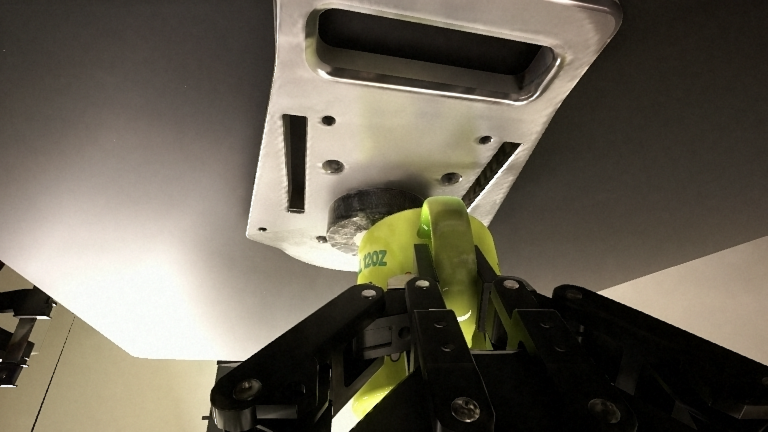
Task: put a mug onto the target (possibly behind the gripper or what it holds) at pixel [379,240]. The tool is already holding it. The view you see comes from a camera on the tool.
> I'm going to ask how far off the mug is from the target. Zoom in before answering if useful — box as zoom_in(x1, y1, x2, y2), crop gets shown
zoom_in(280, 80, 620, 420)
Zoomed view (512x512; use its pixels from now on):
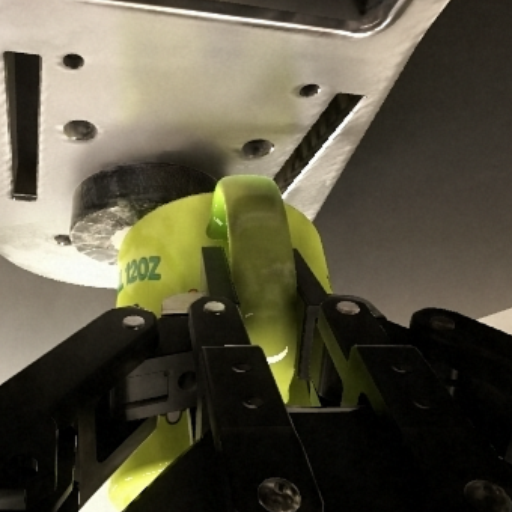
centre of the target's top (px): [150, 242]
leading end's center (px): [218, 259]
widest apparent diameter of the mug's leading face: 203 px
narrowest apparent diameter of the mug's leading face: 121 px
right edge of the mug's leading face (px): [319, 255]
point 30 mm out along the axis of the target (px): [151, 307]
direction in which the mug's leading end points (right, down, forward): [0.00, -0.74, 0.67]
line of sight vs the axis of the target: 66°
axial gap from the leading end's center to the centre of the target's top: 11.3 mm
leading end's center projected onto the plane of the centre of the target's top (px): [216, 235]
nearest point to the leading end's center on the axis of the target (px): [150, 265]

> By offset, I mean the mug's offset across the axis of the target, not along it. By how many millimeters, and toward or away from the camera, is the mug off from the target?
4.6 mm toward the camera.

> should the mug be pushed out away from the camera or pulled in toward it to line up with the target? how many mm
pushed out away from the camera, 4.6 mm

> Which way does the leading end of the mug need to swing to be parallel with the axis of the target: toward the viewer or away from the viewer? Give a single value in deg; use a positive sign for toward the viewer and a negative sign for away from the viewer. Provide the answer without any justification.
14
